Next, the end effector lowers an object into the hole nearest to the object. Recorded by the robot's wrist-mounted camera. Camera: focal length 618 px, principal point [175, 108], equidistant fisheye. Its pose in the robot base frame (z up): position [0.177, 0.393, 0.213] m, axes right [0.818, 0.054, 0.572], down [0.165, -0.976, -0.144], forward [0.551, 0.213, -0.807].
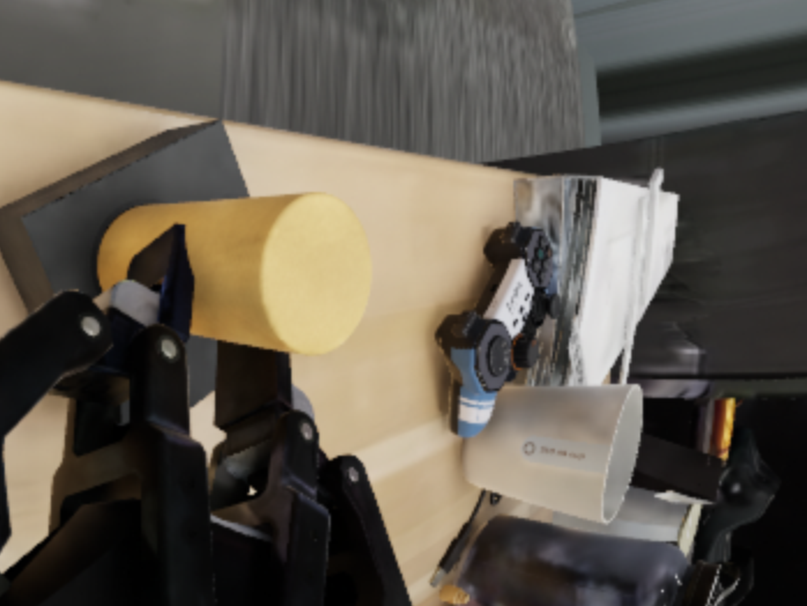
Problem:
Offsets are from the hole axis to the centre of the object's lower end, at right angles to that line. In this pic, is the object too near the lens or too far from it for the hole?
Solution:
Too near
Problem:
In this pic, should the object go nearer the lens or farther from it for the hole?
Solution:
Farther
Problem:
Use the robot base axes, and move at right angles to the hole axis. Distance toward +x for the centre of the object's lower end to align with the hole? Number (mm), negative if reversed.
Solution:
4.3
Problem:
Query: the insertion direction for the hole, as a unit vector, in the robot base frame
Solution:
[0.00, 0.00, -1.00]
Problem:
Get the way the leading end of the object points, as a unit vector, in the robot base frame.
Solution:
[0.00, -0.01, -1.00]
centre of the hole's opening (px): [148, 262]
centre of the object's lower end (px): [148, 263]
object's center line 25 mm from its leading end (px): [195, 267]
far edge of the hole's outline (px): [195, 267]
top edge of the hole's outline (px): [155, 204]
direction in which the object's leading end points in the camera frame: [-0.57, 0.16, 0.80]
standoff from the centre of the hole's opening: 6.6 mm
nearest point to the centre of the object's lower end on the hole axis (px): [159, 263]
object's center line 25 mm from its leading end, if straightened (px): [195, 268]
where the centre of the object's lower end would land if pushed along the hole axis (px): [137, 262]
